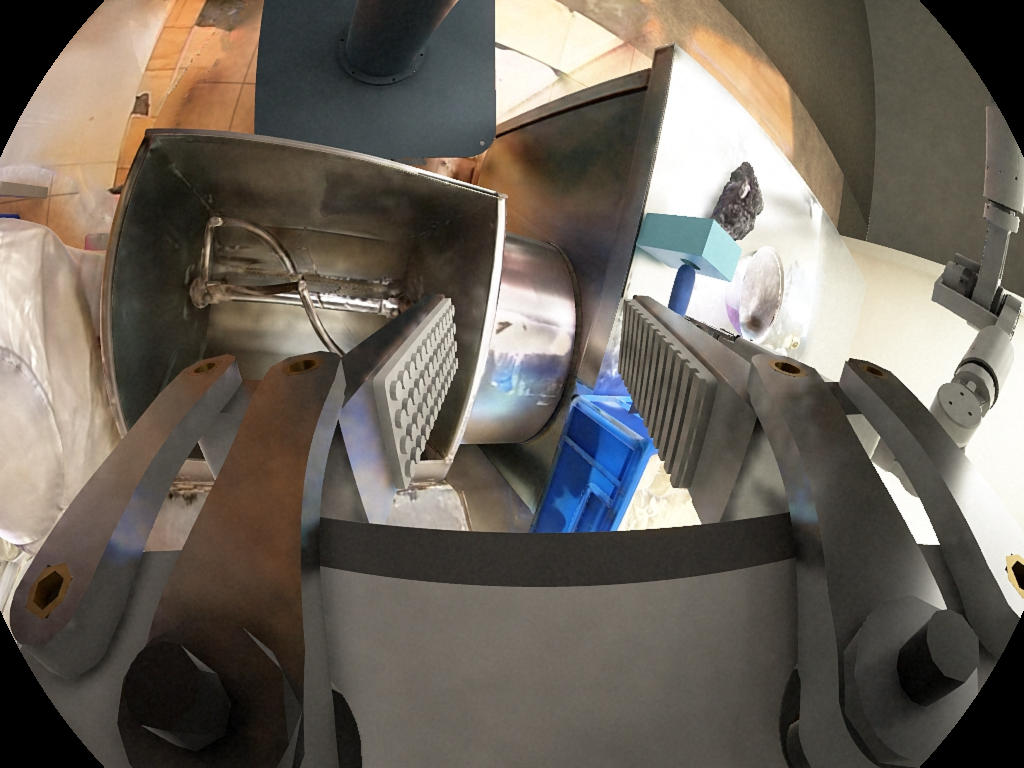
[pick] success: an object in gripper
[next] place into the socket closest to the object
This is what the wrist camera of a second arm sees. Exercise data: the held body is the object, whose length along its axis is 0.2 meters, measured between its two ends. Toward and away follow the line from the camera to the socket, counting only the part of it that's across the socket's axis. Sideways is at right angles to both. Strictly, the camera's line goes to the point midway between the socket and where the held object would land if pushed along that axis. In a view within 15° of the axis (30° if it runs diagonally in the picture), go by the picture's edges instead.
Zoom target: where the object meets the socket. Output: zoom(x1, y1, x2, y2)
zoom(650, 250, 750, 350)
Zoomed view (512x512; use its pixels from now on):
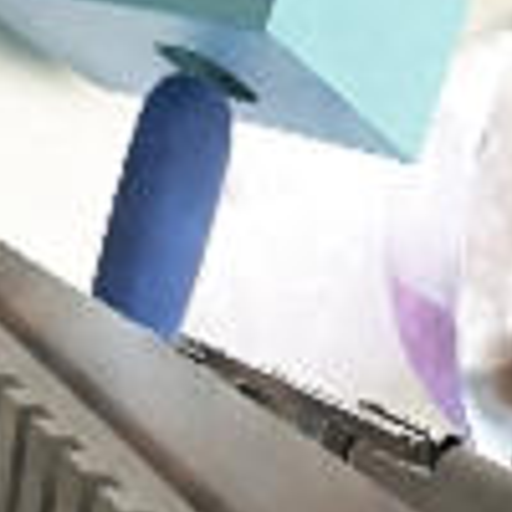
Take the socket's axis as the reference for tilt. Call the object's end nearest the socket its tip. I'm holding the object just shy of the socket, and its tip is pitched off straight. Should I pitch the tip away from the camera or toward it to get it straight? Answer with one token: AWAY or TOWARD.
AWAY
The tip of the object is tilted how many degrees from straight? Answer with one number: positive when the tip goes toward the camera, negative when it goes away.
+6°
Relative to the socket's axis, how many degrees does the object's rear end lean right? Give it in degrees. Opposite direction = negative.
5
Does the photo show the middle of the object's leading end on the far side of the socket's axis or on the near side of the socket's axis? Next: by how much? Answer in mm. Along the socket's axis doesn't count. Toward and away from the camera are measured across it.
Unclear from this view: somewhere between 18.0 mm to the near side and 5.0 mm to the far side. I'd look again from closer, or from another side.
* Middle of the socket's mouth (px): [207, 73]
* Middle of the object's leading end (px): [199, 78]
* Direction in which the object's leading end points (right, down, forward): [0.23, -0.93, -0.29]
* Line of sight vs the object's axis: 83°
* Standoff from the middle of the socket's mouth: 1.6 mm
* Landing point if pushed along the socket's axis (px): [201, 72]
